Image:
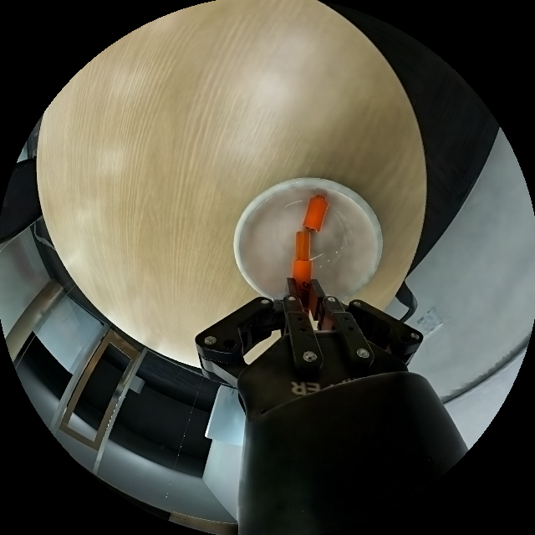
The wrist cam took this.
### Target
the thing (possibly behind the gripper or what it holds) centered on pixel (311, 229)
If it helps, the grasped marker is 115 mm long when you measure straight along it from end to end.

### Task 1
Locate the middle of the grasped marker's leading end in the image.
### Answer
(303, 232)

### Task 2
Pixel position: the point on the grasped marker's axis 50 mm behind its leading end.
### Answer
(301, 286)

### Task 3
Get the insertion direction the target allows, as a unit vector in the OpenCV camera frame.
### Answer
[0.28, -0.94, -0.20]

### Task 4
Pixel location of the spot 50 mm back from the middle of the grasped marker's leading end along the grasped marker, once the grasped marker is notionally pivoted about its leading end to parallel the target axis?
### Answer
(287, 282)

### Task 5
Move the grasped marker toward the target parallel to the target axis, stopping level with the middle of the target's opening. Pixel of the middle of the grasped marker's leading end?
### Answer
(305, 227)

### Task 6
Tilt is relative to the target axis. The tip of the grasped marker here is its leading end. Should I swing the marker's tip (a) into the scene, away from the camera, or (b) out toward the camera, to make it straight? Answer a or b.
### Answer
b

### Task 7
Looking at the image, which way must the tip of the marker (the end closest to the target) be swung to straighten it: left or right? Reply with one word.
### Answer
right

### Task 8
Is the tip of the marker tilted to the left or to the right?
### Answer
The tip is tilted to the left.
